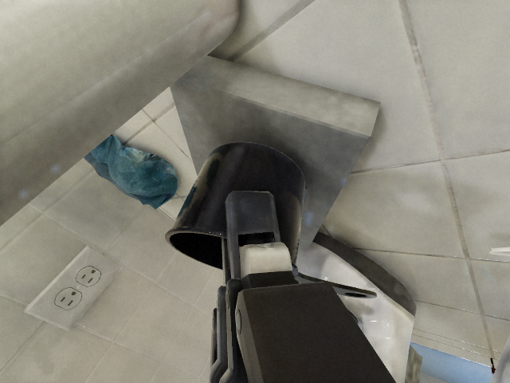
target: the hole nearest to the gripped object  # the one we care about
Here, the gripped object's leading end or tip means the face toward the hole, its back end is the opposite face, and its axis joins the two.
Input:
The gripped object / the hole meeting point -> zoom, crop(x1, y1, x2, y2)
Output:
crop(130, 60, 360, 290)
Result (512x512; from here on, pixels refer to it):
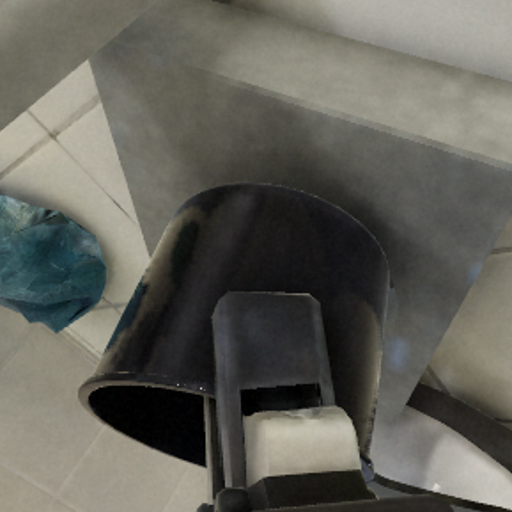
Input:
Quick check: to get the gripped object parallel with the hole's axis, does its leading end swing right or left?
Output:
Right
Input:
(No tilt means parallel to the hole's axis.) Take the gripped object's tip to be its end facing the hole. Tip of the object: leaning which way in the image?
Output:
Left
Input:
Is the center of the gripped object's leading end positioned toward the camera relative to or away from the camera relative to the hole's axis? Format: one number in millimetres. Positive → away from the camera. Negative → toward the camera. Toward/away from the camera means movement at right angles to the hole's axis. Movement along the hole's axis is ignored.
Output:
-20.6
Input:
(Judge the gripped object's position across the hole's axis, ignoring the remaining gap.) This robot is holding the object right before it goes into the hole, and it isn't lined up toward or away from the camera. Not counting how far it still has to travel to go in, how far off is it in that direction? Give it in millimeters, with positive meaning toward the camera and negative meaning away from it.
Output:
+20.6 mm
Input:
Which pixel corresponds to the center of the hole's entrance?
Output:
(292,278)
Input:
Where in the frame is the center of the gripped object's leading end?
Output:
(279,256)
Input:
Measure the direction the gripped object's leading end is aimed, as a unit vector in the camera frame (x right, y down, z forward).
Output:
[0.24, -0.83, 0.50]
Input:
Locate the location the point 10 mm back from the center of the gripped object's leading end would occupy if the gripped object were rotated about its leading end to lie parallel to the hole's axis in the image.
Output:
(265,279)
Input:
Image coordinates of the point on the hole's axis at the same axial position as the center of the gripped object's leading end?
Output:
(281,296)
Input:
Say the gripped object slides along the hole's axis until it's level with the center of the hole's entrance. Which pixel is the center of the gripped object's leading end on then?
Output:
(290,237)
